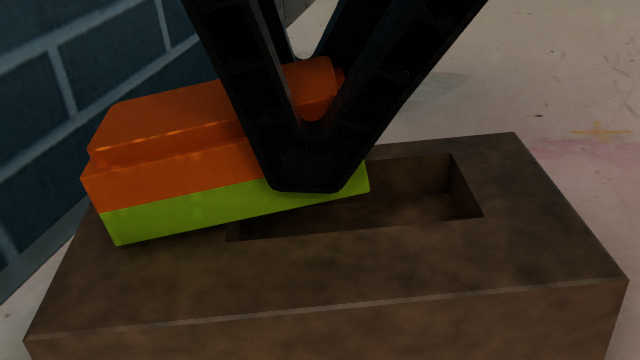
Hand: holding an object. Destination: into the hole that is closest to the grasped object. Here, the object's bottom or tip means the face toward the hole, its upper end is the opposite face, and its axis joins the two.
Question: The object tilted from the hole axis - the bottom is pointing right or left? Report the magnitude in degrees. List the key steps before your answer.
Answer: Bottom at [244, 184]
20 mm back along its center line: [220, 117]
If it were straight, that would be at [232, 115]
The difference has a component of 11.4 px left
At about 4.18 px/mm, that's 11.4 / 4.18 = 2.7 mm
Its upper end leans asin(2.7 / 20) = 8° that way, so its bottom points right
=> Right, 8°
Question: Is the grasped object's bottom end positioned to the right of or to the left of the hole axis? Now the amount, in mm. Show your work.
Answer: Bottom at [244, 184], hole at [348, 193]
Gap along the axis ≈ 5.7 mm
Pushed straight in, it lands at [247, 202]
Its miss has a component of 101.5 px left
Scale that way ≈ 3.76 px/mm
Offset = 101.5 / 3.76 = 27.0 mm
=> Left, 27.0 mm
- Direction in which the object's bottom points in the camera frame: [0.21, 0.82, 0.54]
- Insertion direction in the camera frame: [0.07, 0.84, 0.55]
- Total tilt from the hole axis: 8°
